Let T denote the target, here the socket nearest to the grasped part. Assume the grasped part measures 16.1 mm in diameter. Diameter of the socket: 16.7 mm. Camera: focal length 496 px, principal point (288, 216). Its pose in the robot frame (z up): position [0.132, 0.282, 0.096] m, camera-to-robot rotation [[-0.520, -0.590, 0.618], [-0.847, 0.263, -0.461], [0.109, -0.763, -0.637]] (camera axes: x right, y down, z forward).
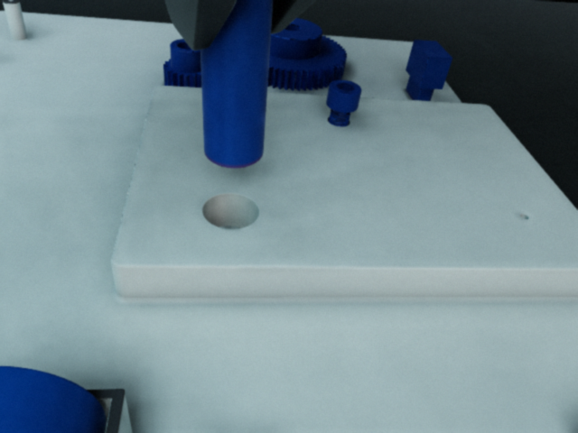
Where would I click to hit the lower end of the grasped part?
(233, 151)

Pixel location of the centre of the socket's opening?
(231, 210)

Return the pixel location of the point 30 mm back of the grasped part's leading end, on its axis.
(235, 46)

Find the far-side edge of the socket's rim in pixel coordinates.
(231, 193)

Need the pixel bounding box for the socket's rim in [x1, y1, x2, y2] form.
[202, 193, 258, 228]

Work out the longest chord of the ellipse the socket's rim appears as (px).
56 px

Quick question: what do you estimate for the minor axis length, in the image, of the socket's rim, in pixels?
35 px

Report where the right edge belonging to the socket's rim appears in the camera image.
(259, 211)

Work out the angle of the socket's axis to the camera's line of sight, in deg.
50.6°

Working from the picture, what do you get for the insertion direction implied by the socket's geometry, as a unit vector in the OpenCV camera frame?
[-0.11, 0.76, 0.64]

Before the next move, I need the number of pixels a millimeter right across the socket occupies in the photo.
3.3

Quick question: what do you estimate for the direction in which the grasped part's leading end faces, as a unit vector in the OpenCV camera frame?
[-0.09, 0.73, 0.68]

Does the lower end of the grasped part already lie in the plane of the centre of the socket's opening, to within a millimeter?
no

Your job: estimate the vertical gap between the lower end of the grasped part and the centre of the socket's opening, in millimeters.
21 mm

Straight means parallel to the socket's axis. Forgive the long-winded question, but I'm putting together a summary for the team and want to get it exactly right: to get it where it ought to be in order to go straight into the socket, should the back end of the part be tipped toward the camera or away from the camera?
Away

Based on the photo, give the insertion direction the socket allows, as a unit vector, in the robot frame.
[0.00, 0.00, -1.00]

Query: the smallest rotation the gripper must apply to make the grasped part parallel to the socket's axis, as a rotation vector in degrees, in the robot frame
[3, 2, 0]

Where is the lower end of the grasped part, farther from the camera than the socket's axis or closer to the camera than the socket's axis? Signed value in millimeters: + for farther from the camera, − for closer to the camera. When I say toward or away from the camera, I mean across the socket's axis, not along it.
0

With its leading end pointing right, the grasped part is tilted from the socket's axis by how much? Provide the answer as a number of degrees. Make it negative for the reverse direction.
1.5

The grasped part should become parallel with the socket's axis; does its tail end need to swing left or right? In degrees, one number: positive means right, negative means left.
1.5

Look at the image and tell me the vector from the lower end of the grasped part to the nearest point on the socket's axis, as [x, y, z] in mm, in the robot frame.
[0.4, -0.1, 0.0]

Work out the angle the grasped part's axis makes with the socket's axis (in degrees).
3.6°

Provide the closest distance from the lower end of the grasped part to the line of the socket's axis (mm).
0 mm
